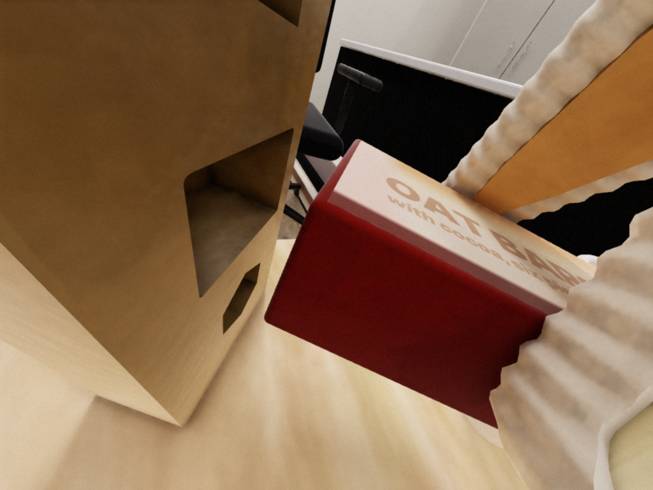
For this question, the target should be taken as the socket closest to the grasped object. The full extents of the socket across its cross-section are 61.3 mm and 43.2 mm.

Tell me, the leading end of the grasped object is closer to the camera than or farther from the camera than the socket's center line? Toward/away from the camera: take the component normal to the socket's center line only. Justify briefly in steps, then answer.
Leading end at (315, 215), socket at (253, 202)
Gap along the axis ≈ 23.7 mm
Pushed straight in, it lands at (249, 187)
Its miss has a component of 8.7 px closer to the camera
Scale that way ≈ 1.13 px/mm
Offset = 8.7 / 1.13 = 7.7 mm
Answer: closer
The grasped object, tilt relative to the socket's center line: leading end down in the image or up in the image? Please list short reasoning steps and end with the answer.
Leading end at (315, 215)
50 mm back along its center line: (443, 280)
If it were straight, that would be at (449, 272)
The difference has a component of 9.3 px down in the image
At about 2.9 px/mm, that's 9.3 / 2.9 = 3.2 mm
Its rear end leans asin(3.2 / 50) = 4° that way, so its leading end points up in the image
Answer: up
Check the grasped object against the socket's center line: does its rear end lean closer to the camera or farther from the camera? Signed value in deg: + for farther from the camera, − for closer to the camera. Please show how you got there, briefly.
Leading end at (315, 215)
50 mm back along its center line: (443, 280)
If it were straight, that would be at (449, 272)
The difference has a component of 2.0 px farther from the camera
At about 1.84 px/mm, that's 2.0 / 1.84 = 1.1 mm
Its rear end leans asin(1.1 / 50) = 1° that way, so its leading end points closer to the camera
Answer: 1
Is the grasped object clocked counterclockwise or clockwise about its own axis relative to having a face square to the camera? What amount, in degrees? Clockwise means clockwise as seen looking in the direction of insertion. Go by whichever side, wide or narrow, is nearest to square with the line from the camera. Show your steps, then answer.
Across its leading end, its midline runs from (297, 256) to (343, 155)
Square to the camera, that would run from (288, 270) to (344, 156)
So it's rolled about 32° counterclockwise
Answer: counterclockwise, 32°
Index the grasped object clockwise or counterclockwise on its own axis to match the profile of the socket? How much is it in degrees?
counterclockwise, 1°
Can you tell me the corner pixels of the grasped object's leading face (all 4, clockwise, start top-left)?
(356, 136), (317, 219), (260, 322), (310, 201)
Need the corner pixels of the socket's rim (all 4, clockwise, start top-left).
(182, 176), (294, 127), (277, 210), (199, 299)
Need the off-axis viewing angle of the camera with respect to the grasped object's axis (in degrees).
87°
